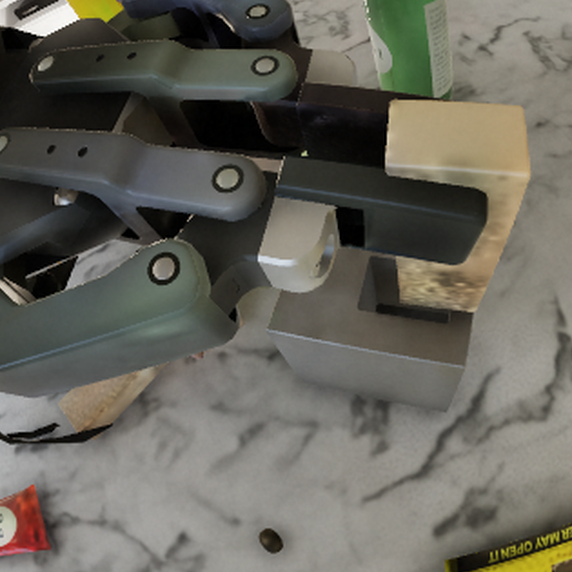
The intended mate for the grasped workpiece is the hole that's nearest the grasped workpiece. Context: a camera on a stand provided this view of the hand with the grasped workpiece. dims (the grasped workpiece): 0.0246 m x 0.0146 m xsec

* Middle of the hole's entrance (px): (407, 288)
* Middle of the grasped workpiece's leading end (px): (440, 285)
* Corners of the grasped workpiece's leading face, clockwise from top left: (406, 260), (479, 268), (475, 313), (399, 303)
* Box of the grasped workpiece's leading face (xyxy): [399, 260, 479, 313]
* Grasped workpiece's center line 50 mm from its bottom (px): (452, 207)
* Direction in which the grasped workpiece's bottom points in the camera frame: [0.44, 0.42, 0.80]
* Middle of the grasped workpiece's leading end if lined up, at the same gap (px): (407, 283)
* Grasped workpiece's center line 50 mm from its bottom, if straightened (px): (447, 177)
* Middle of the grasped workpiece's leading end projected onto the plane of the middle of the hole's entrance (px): (440, 291)
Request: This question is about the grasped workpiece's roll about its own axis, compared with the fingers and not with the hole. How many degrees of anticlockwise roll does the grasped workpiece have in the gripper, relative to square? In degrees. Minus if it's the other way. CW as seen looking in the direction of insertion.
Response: +2
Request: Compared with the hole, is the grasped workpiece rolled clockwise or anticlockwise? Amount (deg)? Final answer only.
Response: Anticlockwise, 2°
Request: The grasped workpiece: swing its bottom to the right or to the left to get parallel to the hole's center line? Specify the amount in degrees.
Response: Right, 1°
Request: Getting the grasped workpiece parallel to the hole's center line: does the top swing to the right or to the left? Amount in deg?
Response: Left, 1°
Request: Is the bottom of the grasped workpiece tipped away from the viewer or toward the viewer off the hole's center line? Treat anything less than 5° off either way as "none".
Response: Away
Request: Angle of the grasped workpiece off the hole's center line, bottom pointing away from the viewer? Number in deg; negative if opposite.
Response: +9
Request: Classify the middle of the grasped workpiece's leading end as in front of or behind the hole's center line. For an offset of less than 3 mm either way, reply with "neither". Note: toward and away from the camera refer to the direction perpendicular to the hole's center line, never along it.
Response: neither
